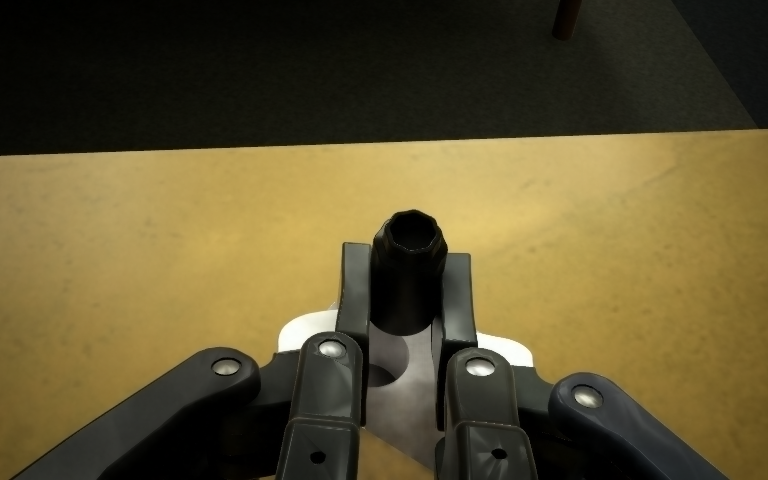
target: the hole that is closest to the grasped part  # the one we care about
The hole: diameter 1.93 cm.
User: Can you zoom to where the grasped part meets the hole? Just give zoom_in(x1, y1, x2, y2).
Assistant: zoom_in(250, 160, 560, 470)
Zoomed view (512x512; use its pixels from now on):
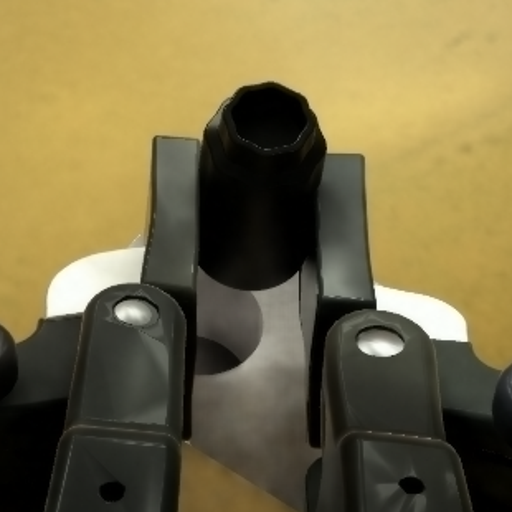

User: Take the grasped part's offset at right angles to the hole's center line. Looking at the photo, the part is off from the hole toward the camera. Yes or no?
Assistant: No

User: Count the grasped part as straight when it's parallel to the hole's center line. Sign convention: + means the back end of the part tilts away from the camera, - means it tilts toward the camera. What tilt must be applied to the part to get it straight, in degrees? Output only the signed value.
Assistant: +8

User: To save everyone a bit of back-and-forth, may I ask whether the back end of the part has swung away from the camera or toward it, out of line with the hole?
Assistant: Toward

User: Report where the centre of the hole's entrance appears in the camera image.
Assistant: (197, 319)

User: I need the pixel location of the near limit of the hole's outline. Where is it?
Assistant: (188, 374)

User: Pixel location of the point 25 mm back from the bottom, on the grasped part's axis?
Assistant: (265, 136)

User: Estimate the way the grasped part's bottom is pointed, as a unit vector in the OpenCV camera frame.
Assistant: [-0.07, 0.58, 0.81]

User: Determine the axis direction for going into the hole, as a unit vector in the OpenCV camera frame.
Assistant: [-0.09, 0.68, 0.73]

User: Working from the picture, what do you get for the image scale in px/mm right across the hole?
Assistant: 6.9

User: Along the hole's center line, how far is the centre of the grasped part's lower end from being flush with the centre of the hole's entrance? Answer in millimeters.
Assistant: 15.2 mm

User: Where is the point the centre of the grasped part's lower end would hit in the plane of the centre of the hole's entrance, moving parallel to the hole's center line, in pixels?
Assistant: (237, 303)

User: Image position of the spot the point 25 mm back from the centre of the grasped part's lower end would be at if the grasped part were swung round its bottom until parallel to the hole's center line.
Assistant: (269, 116)
